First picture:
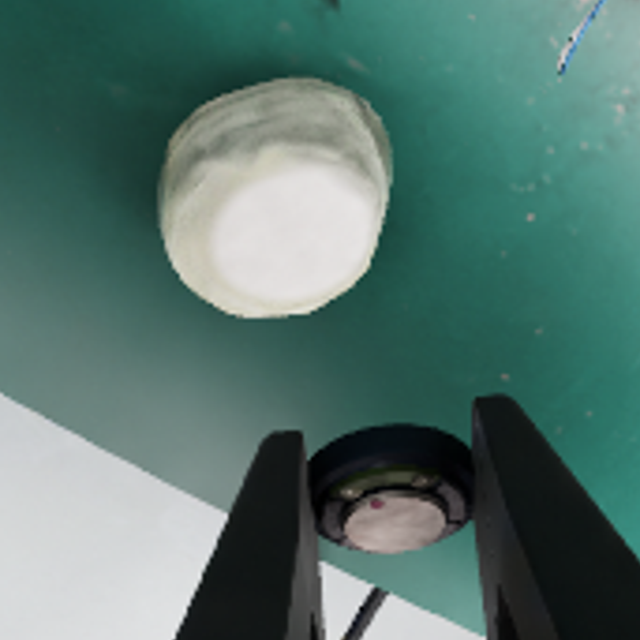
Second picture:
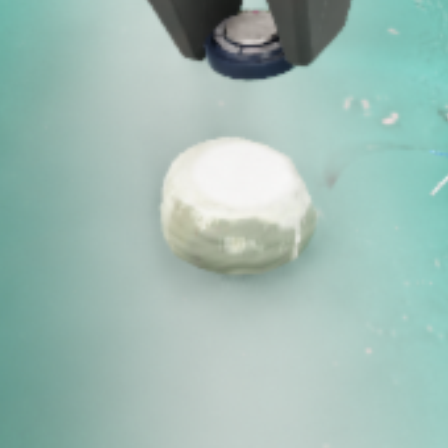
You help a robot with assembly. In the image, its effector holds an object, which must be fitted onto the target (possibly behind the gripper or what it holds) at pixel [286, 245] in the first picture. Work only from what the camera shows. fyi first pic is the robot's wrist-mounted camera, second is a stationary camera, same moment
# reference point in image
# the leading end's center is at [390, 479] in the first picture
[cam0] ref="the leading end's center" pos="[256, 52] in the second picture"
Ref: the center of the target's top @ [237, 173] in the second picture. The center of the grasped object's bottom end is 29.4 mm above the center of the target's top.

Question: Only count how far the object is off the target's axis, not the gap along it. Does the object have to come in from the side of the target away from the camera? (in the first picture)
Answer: Yes
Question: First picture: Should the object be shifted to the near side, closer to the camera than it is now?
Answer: Yes
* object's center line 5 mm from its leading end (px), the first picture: [395, 526]
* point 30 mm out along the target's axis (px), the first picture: [347, 464]
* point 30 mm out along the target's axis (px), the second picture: [248, 29]
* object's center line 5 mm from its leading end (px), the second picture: [253, 25]
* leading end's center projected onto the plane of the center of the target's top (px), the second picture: [245, 194]
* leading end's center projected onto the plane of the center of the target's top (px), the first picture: [324, 268]
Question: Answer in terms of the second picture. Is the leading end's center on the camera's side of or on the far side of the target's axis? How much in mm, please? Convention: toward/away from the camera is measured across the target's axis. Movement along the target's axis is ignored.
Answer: 5 mm to the camera's side
